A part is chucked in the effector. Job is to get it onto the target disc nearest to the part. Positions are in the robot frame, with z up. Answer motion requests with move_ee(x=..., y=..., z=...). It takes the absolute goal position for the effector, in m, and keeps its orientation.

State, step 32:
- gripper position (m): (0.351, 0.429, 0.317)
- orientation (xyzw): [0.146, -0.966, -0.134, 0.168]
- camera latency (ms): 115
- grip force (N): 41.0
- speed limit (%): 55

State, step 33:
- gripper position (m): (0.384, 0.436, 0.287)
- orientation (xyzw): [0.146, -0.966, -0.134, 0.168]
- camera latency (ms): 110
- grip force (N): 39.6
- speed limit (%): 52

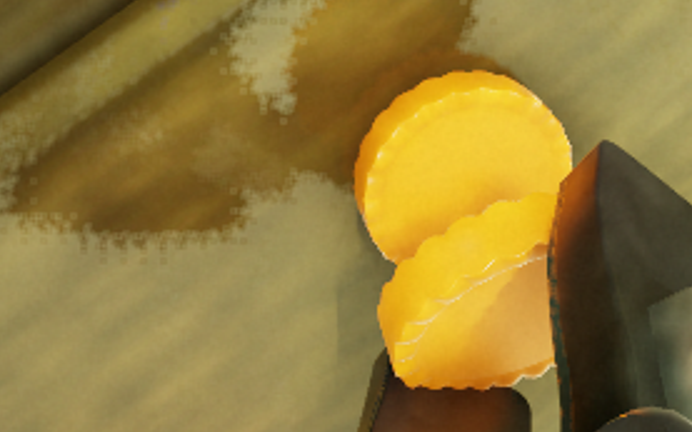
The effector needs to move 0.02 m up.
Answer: move_ee(x=0.384, y=0.436, z=0.307)
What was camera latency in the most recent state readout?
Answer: 110 ms
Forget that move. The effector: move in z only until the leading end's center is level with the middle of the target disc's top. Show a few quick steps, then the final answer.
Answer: Now at (0.384, 0.436, 0.287)
Move by (0.000, 0.000, -0.023)
x: 0.384 + 0.000 = 0.384
y: 0.436 + 0.000 = 0.436
z: 0.287 - 0.023 = 0.264
Final answer: move_ee(x=0.384, y=0.436, z=0.264)
